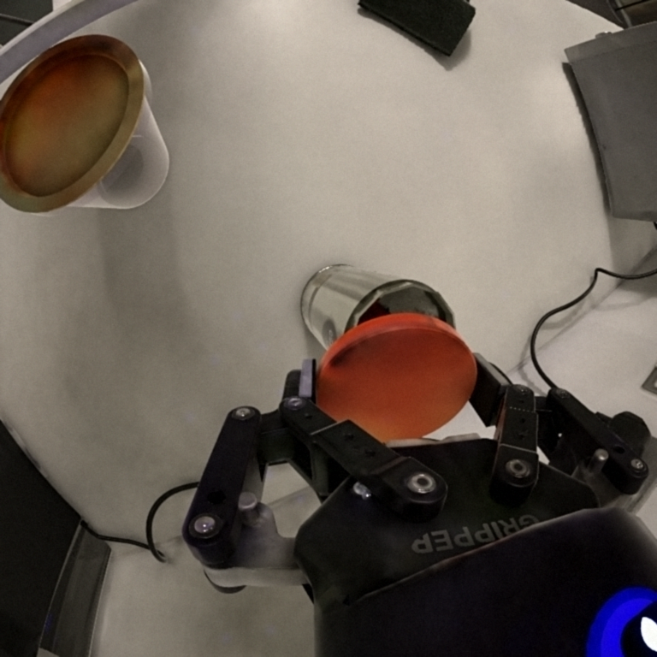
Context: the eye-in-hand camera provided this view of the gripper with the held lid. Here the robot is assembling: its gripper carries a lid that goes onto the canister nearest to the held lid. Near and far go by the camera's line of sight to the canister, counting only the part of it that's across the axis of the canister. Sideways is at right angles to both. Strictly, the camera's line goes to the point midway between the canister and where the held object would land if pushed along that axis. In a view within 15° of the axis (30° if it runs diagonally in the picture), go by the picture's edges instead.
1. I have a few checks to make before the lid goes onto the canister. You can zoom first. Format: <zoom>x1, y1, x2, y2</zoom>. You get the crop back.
<zoom>200, 200, 560, 560</zoom>
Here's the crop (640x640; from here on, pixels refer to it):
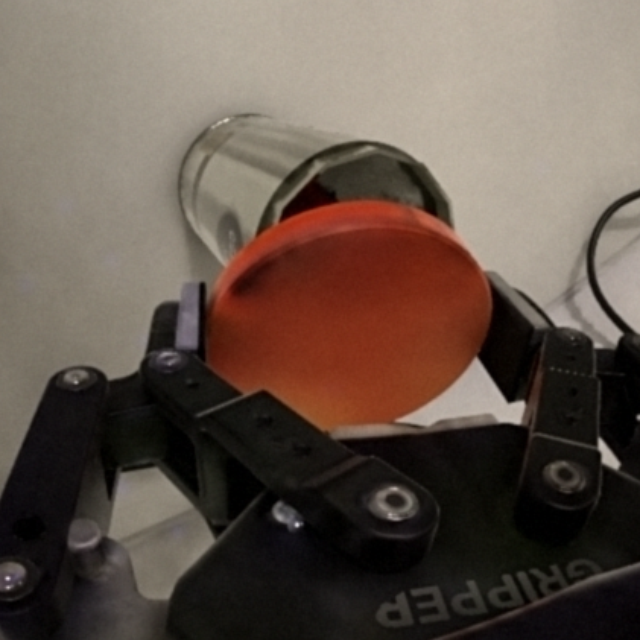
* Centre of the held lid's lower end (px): (346, 321)
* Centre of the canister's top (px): (369, 259)
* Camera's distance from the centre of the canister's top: 18.3 cm
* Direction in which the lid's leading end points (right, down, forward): [-0.03, -0.56, 0.83]
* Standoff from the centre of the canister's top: 24.5 mm
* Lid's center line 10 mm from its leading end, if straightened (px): (363, 336)
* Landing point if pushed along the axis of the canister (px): (310, 290)
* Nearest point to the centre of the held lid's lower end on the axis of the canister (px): (411, 284)

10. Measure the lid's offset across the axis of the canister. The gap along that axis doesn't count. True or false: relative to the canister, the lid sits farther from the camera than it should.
False

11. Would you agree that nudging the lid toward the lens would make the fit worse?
Yes

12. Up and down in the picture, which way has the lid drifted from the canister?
Down

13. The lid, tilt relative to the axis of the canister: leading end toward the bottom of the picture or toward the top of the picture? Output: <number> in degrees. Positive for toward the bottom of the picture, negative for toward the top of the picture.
-23

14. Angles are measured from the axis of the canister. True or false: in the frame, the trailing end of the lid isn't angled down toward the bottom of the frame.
False
